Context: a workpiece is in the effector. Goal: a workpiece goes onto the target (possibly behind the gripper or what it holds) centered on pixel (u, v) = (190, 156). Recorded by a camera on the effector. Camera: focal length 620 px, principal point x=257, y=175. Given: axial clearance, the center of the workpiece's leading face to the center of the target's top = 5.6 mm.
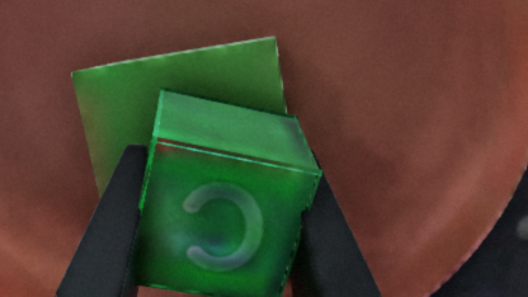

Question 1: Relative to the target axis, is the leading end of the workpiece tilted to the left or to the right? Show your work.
Leading end at x=215, y=162
30 mm back along its center line: x=220, y=224
If it were straight, that would be at x=202, y=201
The difference has a component of 16.7 px to the right
At about 5.22 px/mm, that's 16.7 / 5.22 = 3.2 mm
Its tail end leans asin(3.2 / 30) = 6° that way, so its leading end points to the left
Answer: Left
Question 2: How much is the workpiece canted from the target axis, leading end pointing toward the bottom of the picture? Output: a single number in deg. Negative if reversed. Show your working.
Leading end at x=215, y=162
30 mm back along its center line: x=220, y=224
If it were straight, that would be at x=202, y=201
The difference has a component of 24.7 px toward the bottom of the picture
At about 4.97 px/mm, that's 24.7 / 4.97 = 5.0 mm
Its tail end leans asin(5.0 / 30) = 10° that way, so its leading end points toward the top of the picture
Answer: -10
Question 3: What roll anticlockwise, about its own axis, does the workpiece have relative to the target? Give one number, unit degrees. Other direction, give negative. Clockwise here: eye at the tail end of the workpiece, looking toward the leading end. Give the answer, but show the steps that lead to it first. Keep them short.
Across its leading end, its midline runs from x=148, y=149 to x=280, y=175
Matched to the target, that would run from x=149, y=174 to x=281, y=150
So it's rolled about 23° clockwise
Answer: -23
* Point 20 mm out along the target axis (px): x=179, y=178
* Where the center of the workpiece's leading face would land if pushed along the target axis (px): x=217, y=157
